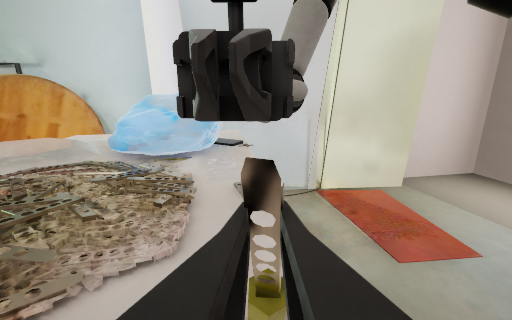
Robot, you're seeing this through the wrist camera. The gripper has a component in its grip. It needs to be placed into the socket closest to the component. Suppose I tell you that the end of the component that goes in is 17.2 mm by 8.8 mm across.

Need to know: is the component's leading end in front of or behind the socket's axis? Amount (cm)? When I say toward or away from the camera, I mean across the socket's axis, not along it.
behind, 0.18 cm

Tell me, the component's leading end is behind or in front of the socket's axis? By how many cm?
behind, 0.18 cm

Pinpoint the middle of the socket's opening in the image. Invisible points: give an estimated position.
(268, 290)

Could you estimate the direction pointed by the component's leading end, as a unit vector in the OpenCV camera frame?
[0.05, 0.78, 0.63]

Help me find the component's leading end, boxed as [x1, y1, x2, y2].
[255, 277, 280, 293]

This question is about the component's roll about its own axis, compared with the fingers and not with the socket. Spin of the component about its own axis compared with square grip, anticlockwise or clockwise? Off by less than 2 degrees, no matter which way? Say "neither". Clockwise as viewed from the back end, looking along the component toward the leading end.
clockwise

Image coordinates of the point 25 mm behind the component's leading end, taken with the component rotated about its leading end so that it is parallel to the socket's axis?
(270, 268)

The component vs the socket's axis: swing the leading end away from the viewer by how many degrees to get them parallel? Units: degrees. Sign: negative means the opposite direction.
0

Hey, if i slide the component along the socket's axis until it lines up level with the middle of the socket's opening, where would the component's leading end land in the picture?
(268, 287)

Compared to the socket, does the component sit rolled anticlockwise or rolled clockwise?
clockwise

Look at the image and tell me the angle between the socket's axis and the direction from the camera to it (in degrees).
21 degrees

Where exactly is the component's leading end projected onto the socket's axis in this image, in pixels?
(268, 288)

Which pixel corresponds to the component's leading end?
(268, 285)
